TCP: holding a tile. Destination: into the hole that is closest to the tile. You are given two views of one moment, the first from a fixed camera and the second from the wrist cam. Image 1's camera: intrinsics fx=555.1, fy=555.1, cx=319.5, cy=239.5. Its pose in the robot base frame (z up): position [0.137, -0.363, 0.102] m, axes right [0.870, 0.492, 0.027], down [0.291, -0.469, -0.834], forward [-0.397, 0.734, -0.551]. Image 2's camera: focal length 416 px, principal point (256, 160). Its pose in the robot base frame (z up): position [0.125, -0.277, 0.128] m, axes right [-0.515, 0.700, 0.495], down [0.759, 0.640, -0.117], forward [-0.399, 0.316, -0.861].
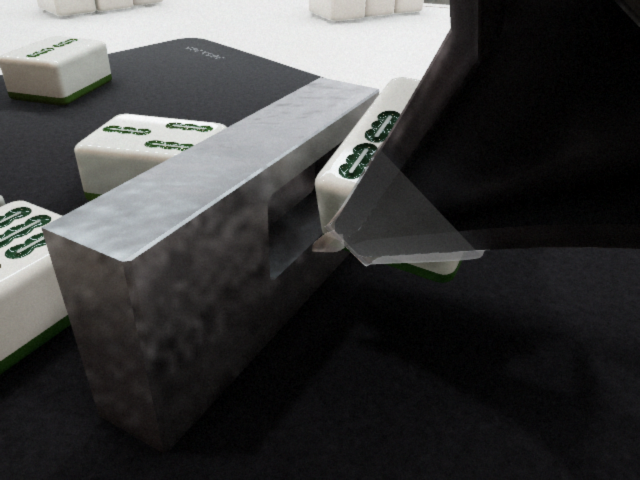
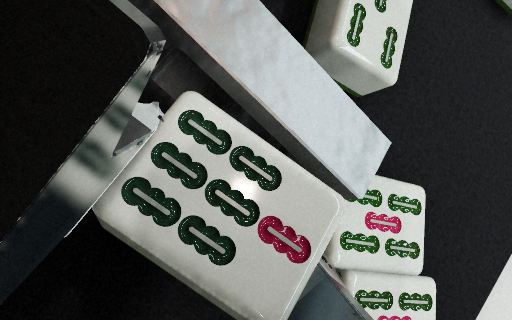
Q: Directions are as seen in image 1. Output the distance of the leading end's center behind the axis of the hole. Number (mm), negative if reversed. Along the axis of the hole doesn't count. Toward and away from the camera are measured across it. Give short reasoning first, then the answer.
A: Image 1: leading end at (357, 155), hole at (318, 200)
Image 2: leading end at (259, 156), hole at (227, 123)
Let g be the gap along the axis, d the offset away from image 1's camera, and s the offset downward in image 1
s ≈ -13.3 mm
In image 1 it looks 6.0 mm out along the axis: 0.91 g + 0.42 d + 0.02 s = 6.0
In image 2 it looks 10.8 mm across the axis (right is positive): 0.73 d - 0.68 s = 10.8
Solving: g = 5.8 mm, d = 2.4 mm
Answer: 2.4
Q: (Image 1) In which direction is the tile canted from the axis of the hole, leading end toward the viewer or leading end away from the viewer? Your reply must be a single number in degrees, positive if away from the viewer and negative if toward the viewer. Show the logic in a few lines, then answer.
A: If it were straight, the tile would be seen about 68° from end-on
It's seen about 68° from end-on
Its back end leans 68 - 68 = 0°
Answer: 0
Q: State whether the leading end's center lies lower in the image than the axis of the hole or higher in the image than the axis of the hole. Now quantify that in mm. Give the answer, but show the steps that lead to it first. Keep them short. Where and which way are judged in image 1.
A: Leading end at (357, 155), hole at (318, 200)
Gap along the axis ≈ 5.9 mm
Pushed straight in, it lands at (336, 150)
Its miss has a component of 52.4 px toward the top of the picture
Scale that way ≈ 3.94 px/mm
Offset = 52.4 / 3.94 = 13.3 mm
Answer: Higher, 13.3 mm
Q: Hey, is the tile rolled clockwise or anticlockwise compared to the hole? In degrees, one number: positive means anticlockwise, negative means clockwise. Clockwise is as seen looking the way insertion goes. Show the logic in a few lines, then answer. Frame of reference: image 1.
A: Across its leading end, its midline runs from (354, 120) to (359, 187)
Matched to the hole, that would run from (360, 114) to (354, 193)
So it's rolled about 16° anticlockwise
Answer: 16
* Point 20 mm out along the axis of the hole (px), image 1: (391, 221)
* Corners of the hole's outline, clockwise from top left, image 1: (267, 197), (360, 127), (355, 201), (270, 283)
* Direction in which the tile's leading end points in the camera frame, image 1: [-0.87, -0.30, 0.39]
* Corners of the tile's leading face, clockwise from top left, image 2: (190, 82), (353, 199), (314, 216), (180, 120)
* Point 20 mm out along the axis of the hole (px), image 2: (183, 183)
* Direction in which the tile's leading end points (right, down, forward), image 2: [0.52, -0.76, 0.39]
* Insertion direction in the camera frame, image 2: [0.51, -0.76, 0.40]
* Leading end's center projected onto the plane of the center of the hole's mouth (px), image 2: (271, 138)
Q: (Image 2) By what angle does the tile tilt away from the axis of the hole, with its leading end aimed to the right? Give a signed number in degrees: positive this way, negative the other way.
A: 0
